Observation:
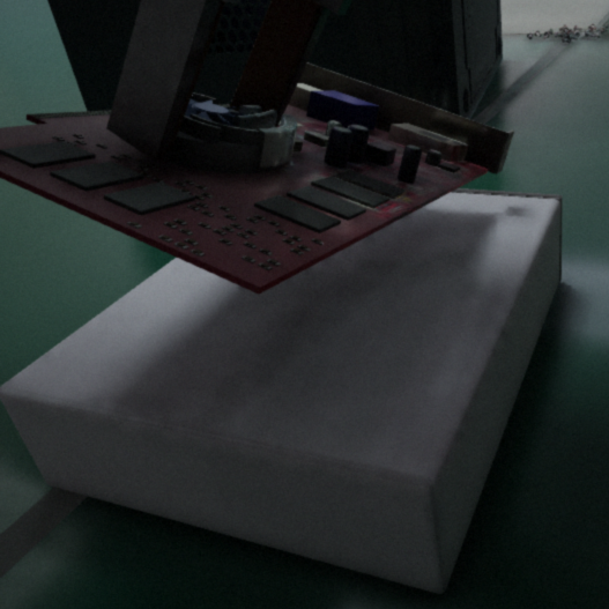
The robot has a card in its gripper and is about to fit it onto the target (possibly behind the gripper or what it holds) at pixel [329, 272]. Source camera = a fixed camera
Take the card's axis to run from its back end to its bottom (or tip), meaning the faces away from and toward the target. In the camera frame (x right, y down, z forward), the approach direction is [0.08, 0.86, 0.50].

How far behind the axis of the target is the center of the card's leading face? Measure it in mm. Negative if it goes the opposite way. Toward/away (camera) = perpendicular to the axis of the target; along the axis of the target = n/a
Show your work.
Bottom at [283, 157], target at [329, 272]
Gap along the axis ≈ 49.0 mm
Pushed straight on, it lands at [310, 281]
Its miss has a component of 4.4 px toward the viewer
Scale that way ≈ 1.29 px/mm
Offset = 4.4 / 1.29 = 3.4 mm
So: -3.4
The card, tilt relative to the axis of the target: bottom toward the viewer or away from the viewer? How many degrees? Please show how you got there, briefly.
Bottom at [283, 157]
10 mm back along its center line: [289, 128]
If it were straight, that would be at [277, 128]
The difference has a component of 0.2 px away from the viewer
At about 0.88 px/mm, that's 0.2 / 0.88 = 0.2 mm
Its back end leans asin(0.2 / 10) = 1° that way, so its bottom points toward the viewer
So: 1° toward
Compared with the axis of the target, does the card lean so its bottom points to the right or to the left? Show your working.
Bottom at [283, 157]
10 mm back along its center line: [289, 128]
If it were straight, that would be at [277, 128]
The difference has a component of 11.0 px to the right
At about 3.09 px/mm, that's 11.0 / 3.09 = 3.6 mm
Its back end leans asin(3.6 / 10) = 21° that way, so its bottom points to the left
So: Left
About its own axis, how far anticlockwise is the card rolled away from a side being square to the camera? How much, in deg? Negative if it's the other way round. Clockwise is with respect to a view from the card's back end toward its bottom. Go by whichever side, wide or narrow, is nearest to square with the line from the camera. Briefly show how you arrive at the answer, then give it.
Across its bottom, its midline runs from [148, 105] to [435, 214]
Square to the camera, that would run from [102, 119] to [442, 190]
So it's rolled about 30° clockwise
So: -30
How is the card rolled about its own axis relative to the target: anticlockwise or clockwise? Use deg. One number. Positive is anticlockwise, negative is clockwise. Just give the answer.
-1
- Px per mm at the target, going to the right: 2.7
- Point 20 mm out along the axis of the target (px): [320, 225]
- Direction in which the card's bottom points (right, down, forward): [-0.26, 0.89, 0.38]
